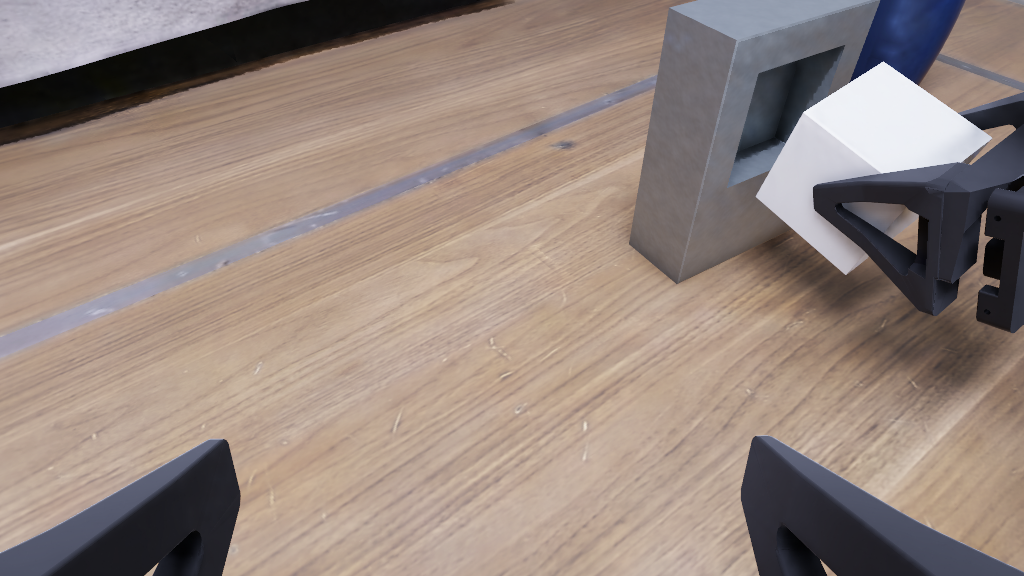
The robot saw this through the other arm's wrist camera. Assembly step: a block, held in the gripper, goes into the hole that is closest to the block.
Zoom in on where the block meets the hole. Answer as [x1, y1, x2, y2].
[620, 0, 880, 260]
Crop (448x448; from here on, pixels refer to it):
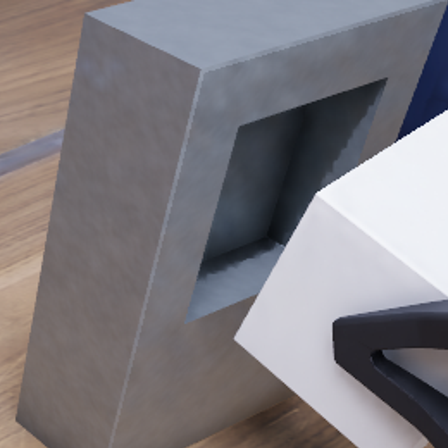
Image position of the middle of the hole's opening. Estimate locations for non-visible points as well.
(283, 203)
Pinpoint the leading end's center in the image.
(338, 227)
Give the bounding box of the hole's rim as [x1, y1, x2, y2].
[184, 76, 388, 324]
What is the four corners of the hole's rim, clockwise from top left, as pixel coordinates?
(238, 126), (388, 76), (320, 267), (184, 324)
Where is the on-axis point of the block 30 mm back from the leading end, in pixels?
(414, 287)
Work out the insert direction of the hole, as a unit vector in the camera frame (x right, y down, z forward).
[-0.54, -0.58, 0.61]
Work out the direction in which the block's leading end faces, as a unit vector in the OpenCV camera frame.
[-0.60, -0.70, 0.38]
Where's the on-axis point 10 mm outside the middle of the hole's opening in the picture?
(307, 216)
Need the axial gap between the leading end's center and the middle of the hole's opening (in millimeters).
24 mm
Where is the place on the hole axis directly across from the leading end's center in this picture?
(341, 235)
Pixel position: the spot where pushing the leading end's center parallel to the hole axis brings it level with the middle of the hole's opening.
(279, 196)
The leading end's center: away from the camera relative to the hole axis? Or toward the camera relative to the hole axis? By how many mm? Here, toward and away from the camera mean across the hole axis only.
Toward, 5 mm
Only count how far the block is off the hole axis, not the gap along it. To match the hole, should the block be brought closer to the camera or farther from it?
Farther
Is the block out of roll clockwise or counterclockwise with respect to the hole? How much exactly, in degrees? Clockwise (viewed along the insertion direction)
Counterclockwise, 8°
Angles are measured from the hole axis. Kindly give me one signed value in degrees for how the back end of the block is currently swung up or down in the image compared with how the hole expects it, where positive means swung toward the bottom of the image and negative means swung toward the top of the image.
+9°
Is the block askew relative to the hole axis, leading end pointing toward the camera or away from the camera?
Toward
